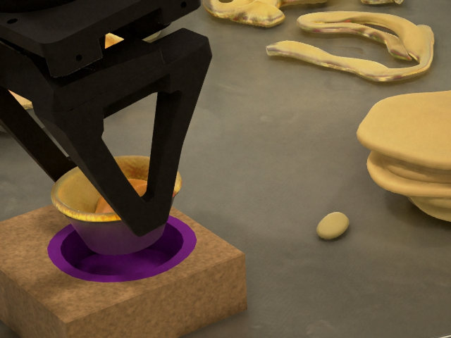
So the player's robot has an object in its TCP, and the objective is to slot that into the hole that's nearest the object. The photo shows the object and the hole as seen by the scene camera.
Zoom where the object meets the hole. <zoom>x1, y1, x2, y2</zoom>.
<zoom>0, 128, 210, 338</zoom>
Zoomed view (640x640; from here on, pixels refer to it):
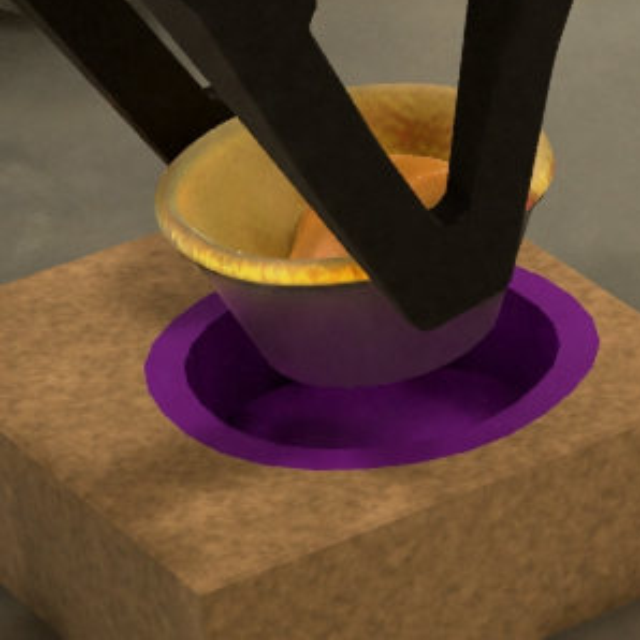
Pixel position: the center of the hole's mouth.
(372, 355)
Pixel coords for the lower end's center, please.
(381, 335)
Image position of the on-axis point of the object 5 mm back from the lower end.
(375, 301)
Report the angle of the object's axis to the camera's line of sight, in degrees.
62
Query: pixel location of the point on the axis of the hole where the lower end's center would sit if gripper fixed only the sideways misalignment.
(371, 337)
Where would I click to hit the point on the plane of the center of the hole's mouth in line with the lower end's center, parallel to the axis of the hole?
(382, 353)
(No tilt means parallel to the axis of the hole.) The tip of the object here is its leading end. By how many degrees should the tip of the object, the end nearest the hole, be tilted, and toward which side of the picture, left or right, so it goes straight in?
5° to the left
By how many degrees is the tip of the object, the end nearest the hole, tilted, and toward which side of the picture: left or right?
5° to the right
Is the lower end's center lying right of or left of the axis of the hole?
right
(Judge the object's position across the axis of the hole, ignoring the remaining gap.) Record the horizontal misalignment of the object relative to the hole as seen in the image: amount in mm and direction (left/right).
1.4 mm right
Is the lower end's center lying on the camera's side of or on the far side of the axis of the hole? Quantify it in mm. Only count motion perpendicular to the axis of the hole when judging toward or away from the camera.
0.3 mm to the far side
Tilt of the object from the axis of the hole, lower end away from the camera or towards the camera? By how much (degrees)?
1° towards
